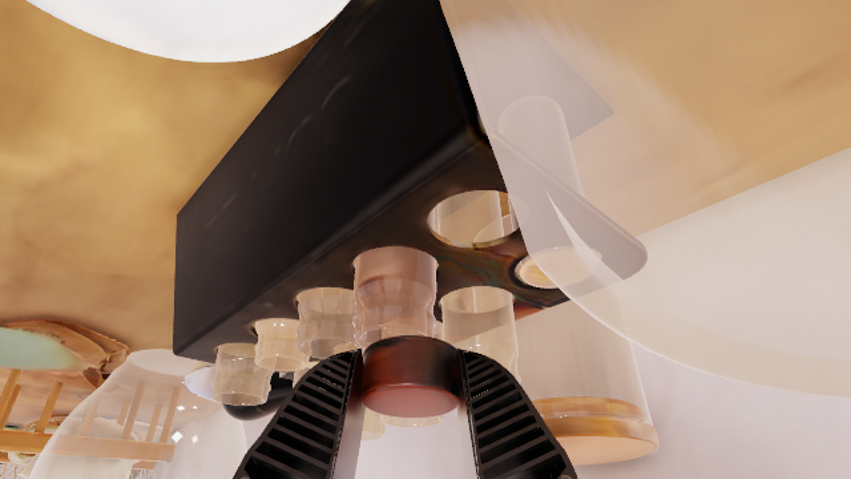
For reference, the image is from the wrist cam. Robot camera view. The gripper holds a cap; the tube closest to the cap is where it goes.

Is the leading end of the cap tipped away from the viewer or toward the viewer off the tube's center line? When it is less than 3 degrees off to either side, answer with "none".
away

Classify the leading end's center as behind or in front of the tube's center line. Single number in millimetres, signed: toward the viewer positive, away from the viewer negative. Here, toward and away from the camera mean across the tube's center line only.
1.9

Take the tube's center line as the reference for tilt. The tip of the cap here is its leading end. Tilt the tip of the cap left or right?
Left

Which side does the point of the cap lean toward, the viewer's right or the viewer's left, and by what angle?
The viewer's right, 2°
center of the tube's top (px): (394, 341)
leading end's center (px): (412, 356)
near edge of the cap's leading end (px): (413, 334)
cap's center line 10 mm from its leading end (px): (411, 387)
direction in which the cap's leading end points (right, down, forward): [0.01, -0.79, 0.61]
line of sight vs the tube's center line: 70 degrees
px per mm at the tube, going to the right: 3.1
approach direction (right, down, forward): [-0.01, -0.84, 0.54]
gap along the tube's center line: 5.7 mm
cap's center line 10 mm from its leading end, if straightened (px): (412, 388)
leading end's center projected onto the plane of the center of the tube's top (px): (412, 339)
